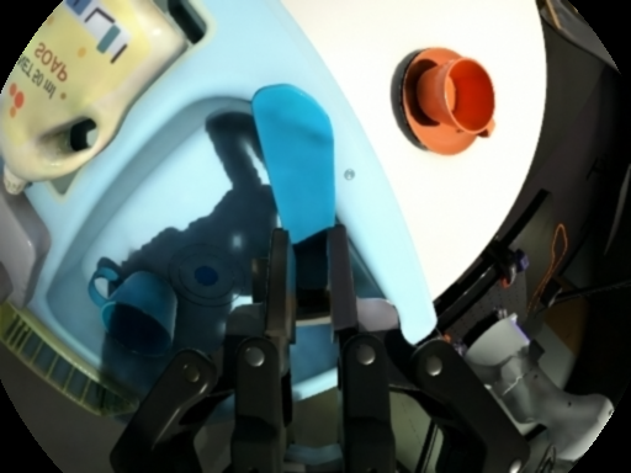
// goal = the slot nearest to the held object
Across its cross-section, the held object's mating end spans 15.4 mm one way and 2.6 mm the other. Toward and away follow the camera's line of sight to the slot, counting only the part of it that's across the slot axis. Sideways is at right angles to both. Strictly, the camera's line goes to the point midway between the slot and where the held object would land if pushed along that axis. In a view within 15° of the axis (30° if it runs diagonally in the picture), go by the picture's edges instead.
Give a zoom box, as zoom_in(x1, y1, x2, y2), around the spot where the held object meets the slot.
zoom_in(260, 190, 390, 320)
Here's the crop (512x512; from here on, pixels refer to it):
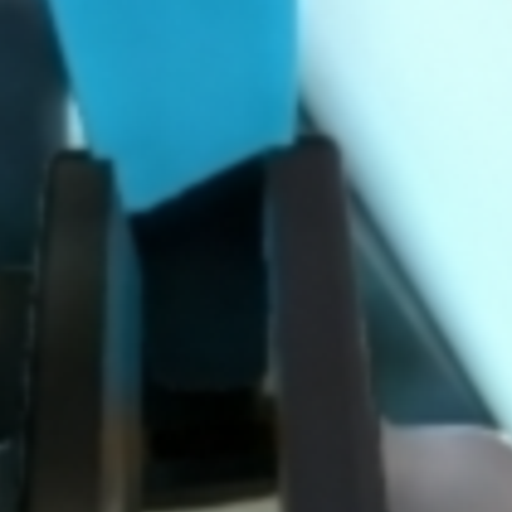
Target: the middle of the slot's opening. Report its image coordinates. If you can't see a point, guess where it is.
[212, 440]
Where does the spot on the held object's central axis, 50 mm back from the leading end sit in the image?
[180, 180]
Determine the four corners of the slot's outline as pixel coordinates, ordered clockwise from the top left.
[147, 429], [270, 420], [275, 450], [150, 461]
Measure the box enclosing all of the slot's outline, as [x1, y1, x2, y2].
[147, 420, 275, 461]
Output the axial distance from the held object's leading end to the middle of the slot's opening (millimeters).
2.4 mm
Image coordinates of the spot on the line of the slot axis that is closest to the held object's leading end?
[214, 435]
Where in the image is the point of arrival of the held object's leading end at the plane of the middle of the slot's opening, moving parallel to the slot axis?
[209, 388]
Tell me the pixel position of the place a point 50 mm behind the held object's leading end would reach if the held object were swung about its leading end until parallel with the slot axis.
[300, 192]
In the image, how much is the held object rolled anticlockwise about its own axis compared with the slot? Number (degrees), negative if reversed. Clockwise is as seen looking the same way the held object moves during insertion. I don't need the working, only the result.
-5.3
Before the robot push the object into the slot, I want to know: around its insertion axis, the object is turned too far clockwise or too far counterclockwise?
Too far clockwise
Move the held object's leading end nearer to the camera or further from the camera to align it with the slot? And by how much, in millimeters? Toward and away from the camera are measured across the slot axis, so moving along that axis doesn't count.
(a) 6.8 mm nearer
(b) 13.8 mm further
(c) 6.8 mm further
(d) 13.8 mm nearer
a
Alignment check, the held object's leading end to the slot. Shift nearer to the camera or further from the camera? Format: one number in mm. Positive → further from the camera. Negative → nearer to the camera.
-6.8
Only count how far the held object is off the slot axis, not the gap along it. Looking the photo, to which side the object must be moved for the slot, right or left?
Right
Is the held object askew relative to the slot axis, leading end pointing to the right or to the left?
Right
